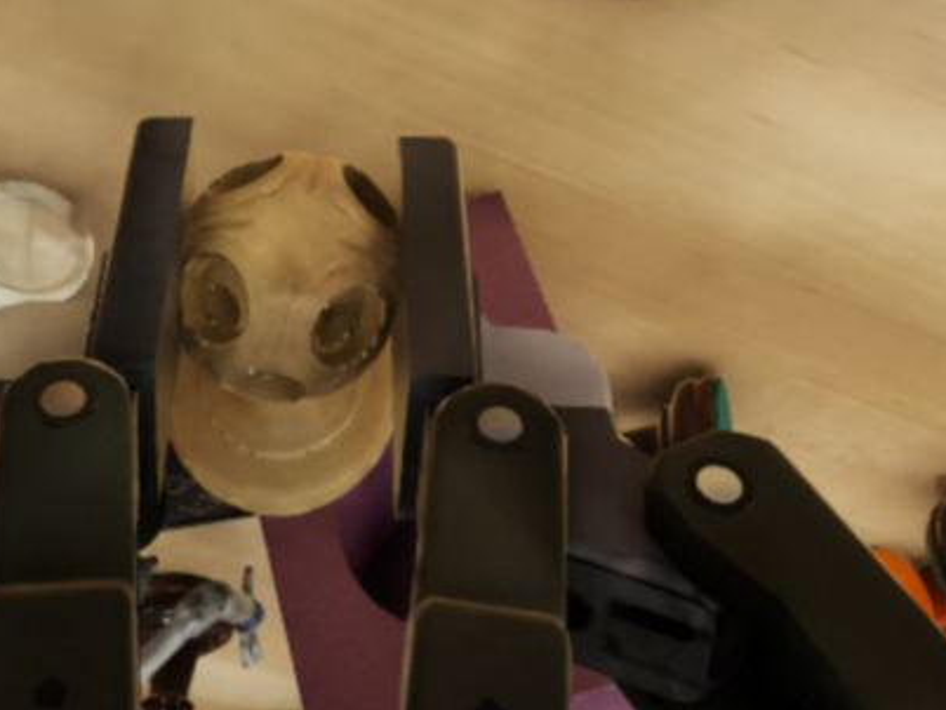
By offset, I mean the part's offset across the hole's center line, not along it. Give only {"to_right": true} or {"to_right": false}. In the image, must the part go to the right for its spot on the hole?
{"to_right": true}

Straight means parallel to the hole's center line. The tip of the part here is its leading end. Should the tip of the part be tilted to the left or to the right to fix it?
The tip should be tilted to the right.

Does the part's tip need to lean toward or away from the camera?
It needs to lean toward the camera.

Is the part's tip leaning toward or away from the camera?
It's leaning away from the camera.
